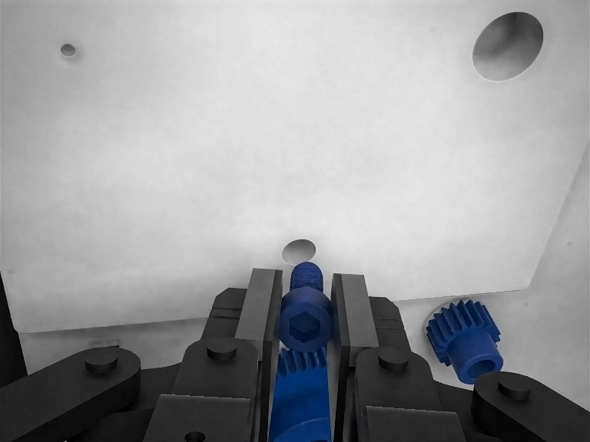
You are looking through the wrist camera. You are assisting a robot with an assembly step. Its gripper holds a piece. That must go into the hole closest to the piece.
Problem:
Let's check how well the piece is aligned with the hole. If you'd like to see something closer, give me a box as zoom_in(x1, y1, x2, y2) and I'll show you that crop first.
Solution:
zoom_in(200, 220, 380, 400)
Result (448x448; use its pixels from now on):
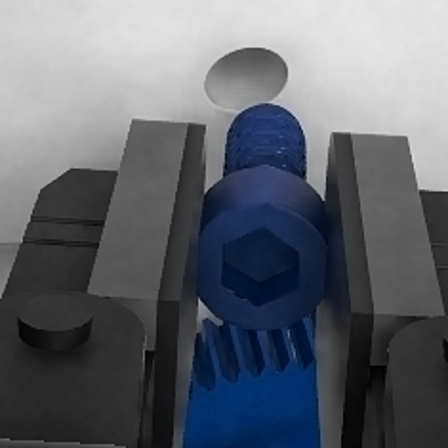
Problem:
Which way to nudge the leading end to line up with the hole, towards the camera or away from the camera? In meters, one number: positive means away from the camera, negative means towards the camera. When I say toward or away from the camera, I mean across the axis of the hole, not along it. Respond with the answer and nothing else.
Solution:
0.000
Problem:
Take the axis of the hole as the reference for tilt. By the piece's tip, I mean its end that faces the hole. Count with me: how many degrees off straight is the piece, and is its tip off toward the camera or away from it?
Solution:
23 degrees, away from the camera.
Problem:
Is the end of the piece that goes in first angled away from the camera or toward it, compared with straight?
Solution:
away
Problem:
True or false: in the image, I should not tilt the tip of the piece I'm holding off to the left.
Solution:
False
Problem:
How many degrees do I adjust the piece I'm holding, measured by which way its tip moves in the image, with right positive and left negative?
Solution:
-8°
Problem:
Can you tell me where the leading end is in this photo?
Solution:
(266, 140)
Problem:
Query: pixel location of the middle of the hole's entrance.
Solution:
(246, 81)
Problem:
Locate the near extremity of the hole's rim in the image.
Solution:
(237, 51)
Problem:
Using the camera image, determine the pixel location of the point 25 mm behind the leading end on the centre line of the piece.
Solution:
(261, 252)
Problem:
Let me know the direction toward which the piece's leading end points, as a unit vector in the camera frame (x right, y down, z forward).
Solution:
[0.03, -0.32, 0.95]
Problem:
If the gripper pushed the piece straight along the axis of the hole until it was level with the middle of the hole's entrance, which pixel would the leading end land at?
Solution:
(247, 78)
